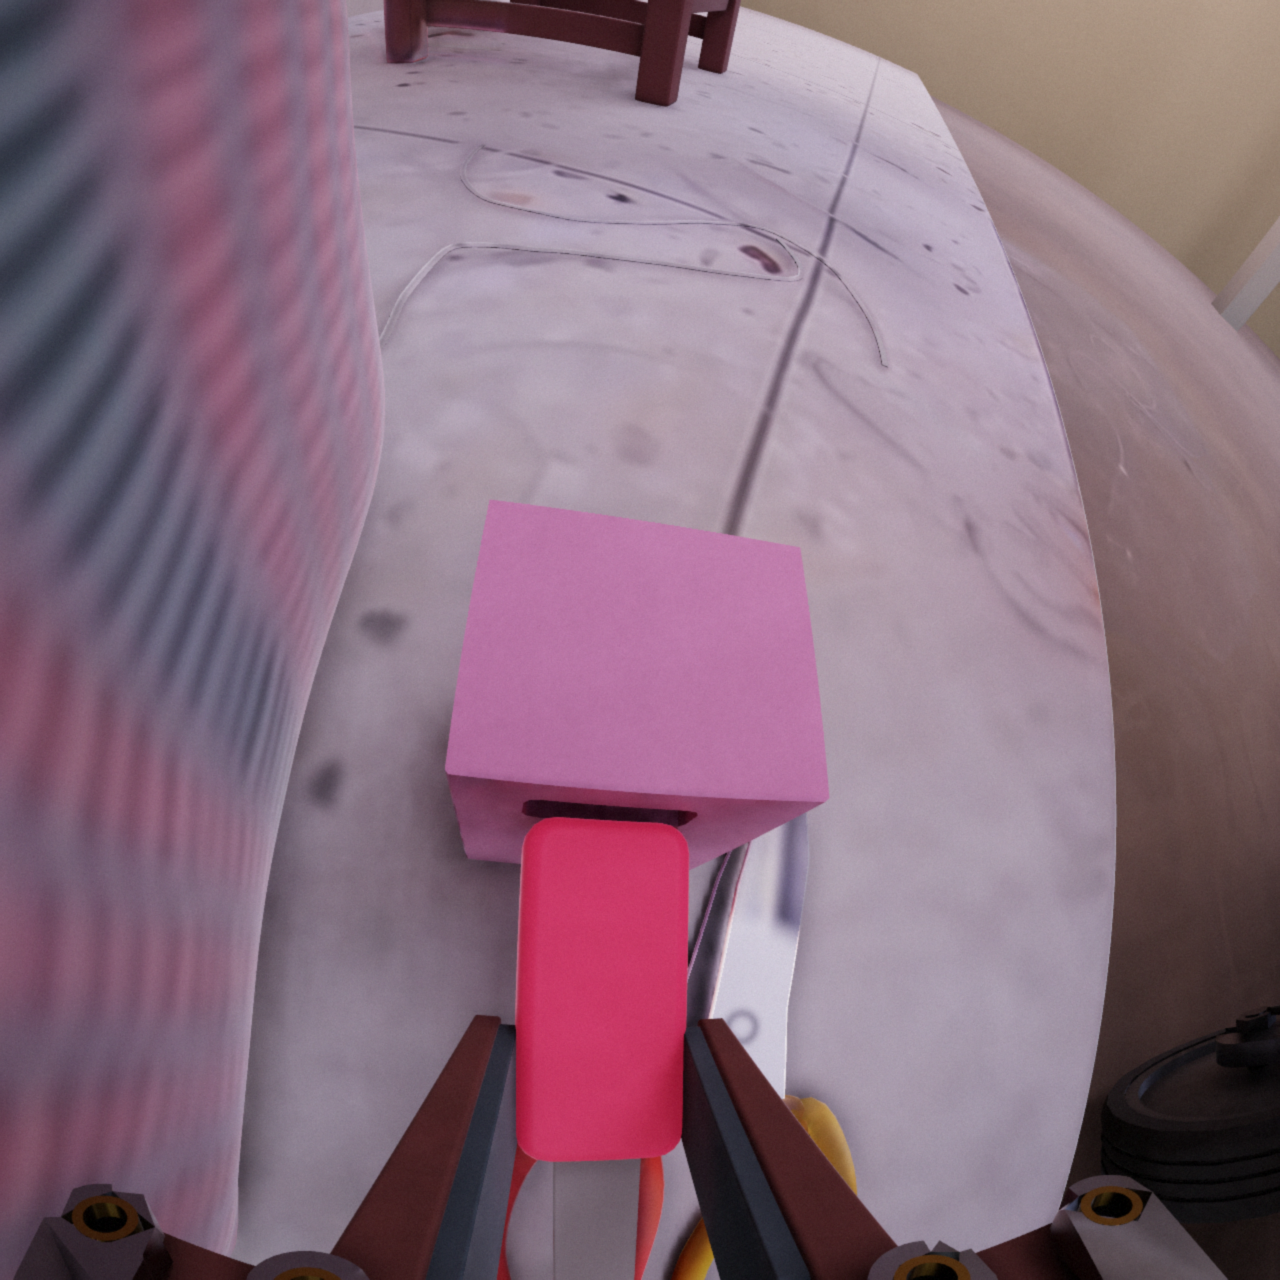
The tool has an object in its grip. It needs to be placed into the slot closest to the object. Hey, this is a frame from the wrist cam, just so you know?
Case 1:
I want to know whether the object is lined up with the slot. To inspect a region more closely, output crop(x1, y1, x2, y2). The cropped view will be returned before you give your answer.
crop(290, 520, 1050, 1280)
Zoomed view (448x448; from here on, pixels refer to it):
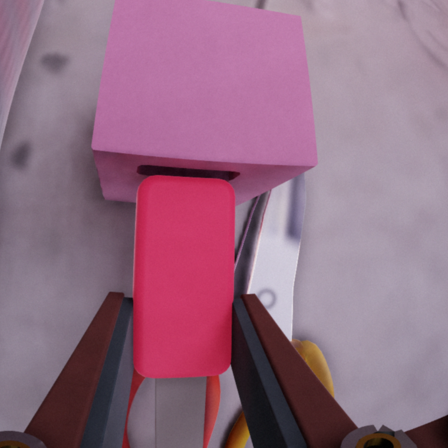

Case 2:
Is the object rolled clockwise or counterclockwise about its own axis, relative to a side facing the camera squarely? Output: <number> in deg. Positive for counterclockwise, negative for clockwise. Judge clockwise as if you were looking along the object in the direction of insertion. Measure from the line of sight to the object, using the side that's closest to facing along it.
-11

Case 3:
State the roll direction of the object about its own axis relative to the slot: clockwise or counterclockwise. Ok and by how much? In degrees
clockwise, 1°

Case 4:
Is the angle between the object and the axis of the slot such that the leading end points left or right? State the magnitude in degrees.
0°

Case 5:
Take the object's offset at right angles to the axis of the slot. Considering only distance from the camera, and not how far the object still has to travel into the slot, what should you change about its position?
Move it farther from the camera

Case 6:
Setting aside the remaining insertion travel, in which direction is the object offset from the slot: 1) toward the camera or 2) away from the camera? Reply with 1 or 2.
1

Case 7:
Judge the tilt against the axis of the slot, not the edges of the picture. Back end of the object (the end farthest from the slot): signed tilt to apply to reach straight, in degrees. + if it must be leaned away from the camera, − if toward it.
-6°

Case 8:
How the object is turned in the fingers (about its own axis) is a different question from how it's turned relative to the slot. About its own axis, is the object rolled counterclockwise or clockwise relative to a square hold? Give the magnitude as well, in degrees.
clockwise, 9°
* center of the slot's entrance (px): [187, 173]
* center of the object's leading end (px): [186, 178]
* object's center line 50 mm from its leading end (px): [181, 349]
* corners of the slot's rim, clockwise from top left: [138, 164], [243, 171], [230, 181], [136, 174]
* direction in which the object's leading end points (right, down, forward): [0.02, -0.92, 0.38]
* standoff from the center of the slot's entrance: 1.8 mm
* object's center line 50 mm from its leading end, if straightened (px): [181, 354]
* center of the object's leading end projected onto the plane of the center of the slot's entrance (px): [186, 172]
